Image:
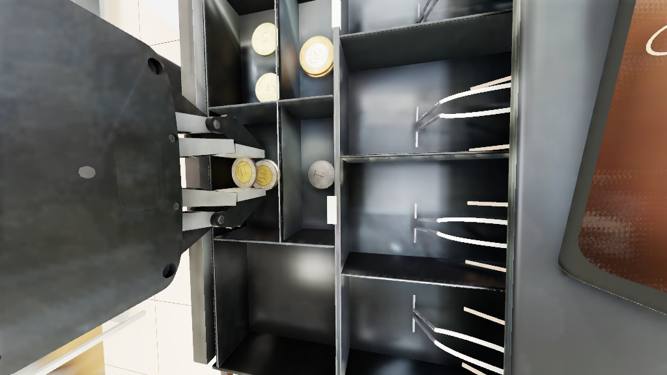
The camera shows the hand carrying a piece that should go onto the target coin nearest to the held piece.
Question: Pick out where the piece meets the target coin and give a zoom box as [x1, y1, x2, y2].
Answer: [200, 130, 300, 230]
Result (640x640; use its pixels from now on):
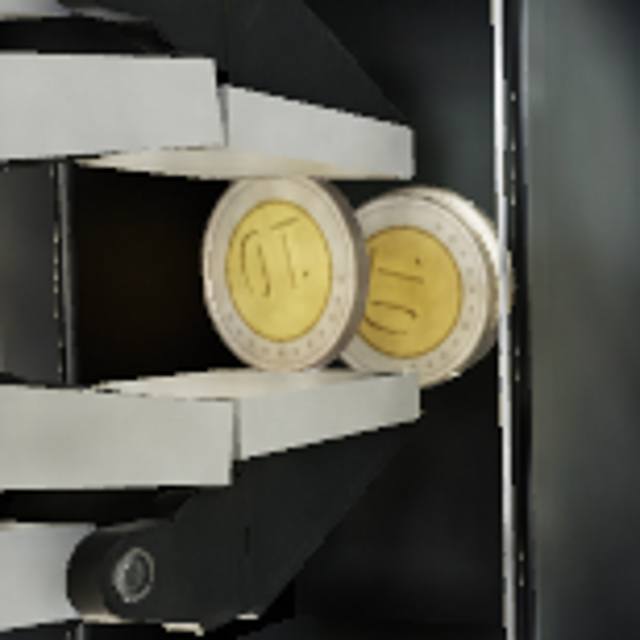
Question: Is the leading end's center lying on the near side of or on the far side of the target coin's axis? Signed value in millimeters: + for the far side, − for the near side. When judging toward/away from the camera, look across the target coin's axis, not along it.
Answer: 8.9
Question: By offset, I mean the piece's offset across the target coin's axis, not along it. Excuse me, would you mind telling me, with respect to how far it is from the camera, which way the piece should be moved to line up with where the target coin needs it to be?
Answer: Nearer the camera
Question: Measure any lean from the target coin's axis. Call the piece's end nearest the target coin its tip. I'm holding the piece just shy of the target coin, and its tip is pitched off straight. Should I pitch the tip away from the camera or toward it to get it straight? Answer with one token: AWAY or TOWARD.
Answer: AWAY
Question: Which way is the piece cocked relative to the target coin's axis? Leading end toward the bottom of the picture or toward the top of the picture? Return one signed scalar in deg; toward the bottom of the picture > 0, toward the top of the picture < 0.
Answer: -1.6
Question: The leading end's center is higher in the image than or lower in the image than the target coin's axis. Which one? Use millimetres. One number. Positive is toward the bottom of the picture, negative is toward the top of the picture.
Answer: -2.3
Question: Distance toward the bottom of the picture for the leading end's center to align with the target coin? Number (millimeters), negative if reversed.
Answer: 2.3
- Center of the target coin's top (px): x=402, y=292
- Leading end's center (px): x=289, y=271
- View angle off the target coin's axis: 31.9°
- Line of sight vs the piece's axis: 46.4°
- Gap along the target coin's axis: 11.8 mm
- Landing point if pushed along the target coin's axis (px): x=344, y=273
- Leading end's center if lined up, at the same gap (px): x=350, y=291
